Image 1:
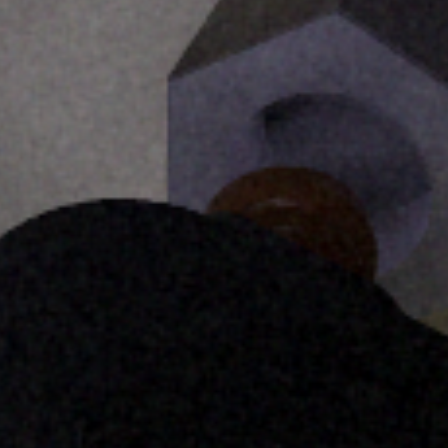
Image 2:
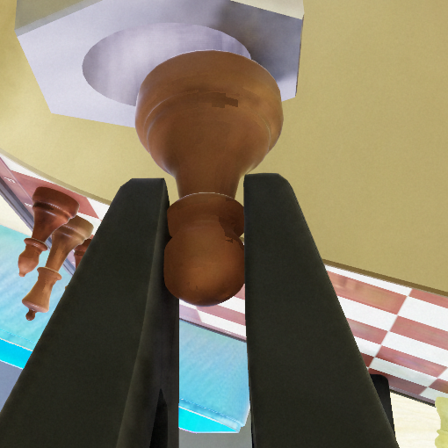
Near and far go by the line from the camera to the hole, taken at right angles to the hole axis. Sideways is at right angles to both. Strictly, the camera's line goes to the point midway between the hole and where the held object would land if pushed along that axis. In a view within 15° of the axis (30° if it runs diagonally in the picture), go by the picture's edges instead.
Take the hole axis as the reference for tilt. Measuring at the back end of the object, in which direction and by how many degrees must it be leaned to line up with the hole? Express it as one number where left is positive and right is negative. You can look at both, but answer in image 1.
+15°
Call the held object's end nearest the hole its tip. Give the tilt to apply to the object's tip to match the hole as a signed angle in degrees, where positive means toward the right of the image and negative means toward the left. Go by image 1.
+15°
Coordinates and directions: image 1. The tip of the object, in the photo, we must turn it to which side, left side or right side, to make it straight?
right
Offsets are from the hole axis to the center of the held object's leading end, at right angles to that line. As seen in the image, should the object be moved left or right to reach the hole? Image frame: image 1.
Right
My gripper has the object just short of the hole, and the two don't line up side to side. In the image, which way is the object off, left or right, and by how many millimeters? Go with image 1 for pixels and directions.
Left, 1.2 mm
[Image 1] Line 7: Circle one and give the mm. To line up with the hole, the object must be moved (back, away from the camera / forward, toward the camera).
Forward, toward the camera, 3.5 mm
